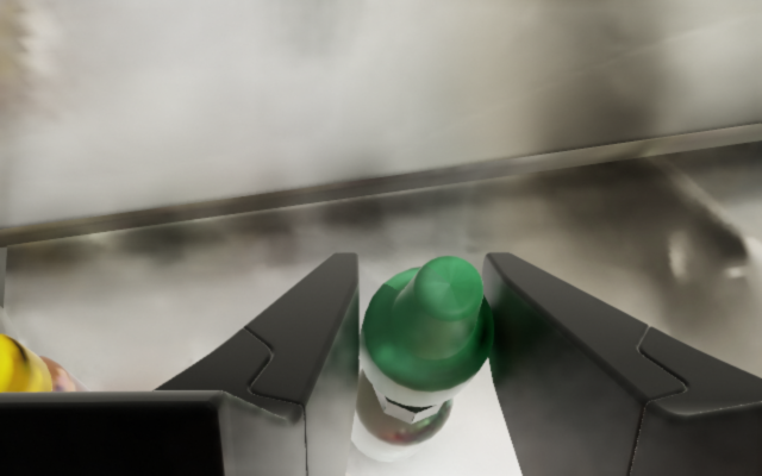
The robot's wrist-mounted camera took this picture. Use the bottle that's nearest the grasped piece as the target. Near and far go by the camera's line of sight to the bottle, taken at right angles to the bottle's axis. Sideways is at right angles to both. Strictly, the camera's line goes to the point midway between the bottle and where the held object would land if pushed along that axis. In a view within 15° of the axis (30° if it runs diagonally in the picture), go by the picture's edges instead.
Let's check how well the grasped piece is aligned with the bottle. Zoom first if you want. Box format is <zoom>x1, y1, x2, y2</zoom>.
<zoom>270, 186, 560, 476</zoom>
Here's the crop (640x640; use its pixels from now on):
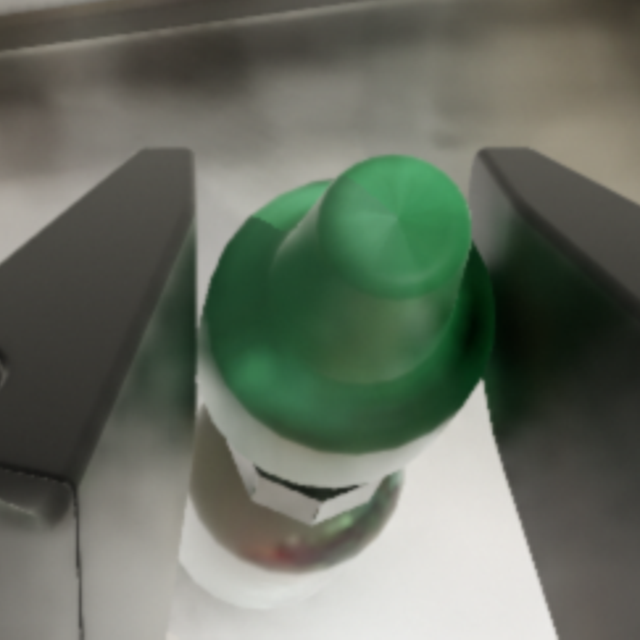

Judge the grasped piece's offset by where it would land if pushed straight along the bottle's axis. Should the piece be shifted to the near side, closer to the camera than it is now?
No

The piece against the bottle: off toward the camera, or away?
toward the camera

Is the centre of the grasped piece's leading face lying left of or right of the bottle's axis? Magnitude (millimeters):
0.8 mm left

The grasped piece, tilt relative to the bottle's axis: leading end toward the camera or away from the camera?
Away

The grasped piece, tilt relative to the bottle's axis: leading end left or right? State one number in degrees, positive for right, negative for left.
1
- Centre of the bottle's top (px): [318, 412]
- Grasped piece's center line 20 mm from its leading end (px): [354, 271]
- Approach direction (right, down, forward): [-0.05, 0.44, 0.90]
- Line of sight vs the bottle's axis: 16°
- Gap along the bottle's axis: 25.0 mm
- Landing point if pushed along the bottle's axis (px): [300, 436]
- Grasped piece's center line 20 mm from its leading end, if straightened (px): [362, 265]
